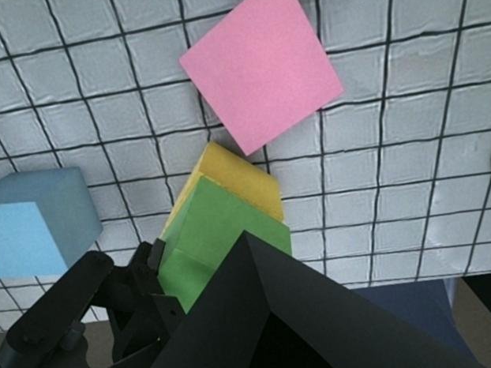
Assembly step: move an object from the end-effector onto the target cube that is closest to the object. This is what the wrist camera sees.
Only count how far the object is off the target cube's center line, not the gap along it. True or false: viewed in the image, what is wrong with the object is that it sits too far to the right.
True
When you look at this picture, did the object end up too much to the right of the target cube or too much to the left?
right
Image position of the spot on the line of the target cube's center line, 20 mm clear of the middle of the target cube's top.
[215, 247]
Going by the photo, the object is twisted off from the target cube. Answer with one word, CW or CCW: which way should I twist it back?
CCW
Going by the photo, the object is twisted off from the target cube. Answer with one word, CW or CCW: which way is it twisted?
CW
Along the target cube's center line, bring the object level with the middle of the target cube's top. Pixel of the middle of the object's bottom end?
[221, 227]
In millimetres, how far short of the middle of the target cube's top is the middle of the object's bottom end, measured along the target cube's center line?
11 mm
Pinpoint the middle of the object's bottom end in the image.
[219, 236]
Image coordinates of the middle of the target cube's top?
[218, 231]
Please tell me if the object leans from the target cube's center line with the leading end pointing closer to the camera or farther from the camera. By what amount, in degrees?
4° closer
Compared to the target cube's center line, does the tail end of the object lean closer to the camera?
No
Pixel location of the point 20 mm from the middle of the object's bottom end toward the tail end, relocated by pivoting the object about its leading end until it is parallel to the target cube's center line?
[216, 253]
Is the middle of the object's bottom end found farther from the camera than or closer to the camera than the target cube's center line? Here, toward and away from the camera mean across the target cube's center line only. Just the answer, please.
Closer
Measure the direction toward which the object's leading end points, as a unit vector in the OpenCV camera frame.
[0.09, -0.58, 0.81]
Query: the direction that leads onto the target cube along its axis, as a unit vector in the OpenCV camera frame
[0.06, -0.52, 0.85]
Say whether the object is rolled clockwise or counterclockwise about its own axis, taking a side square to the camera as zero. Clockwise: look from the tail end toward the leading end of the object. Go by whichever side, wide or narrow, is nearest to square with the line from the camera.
Clockwise
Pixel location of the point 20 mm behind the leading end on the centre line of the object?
[216, 254]
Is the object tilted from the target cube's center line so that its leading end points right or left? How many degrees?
1° right
